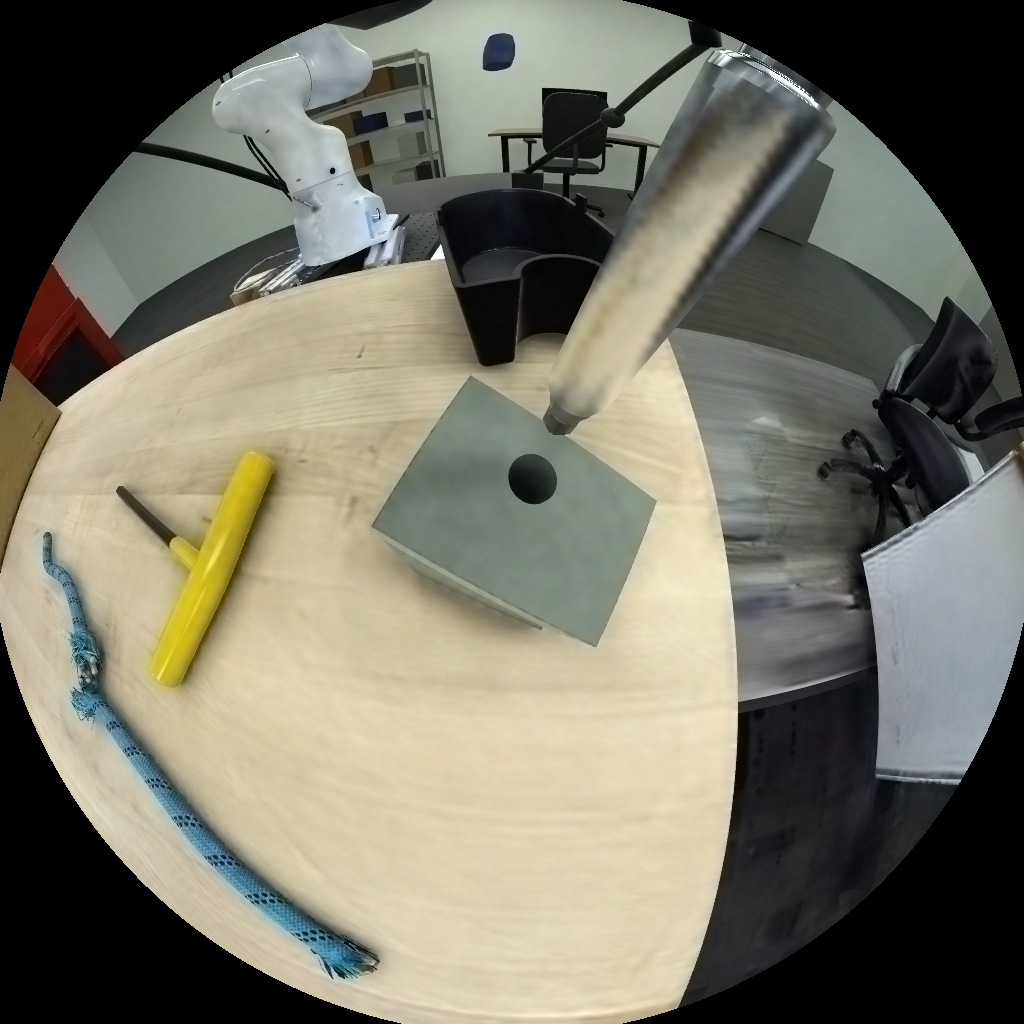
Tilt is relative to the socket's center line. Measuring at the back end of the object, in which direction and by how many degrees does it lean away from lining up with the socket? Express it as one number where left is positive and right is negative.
+7.5°
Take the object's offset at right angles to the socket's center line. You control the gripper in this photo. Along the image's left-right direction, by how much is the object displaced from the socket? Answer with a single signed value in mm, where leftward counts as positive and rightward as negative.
+2.9 mm
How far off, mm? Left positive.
2.9 mm
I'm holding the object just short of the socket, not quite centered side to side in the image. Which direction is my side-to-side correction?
Rightward.
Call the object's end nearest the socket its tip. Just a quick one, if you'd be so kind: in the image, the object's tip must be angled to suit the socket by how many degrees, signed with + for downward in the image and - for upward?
-4.0°
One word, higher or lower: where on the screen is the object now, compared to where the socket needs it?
higher
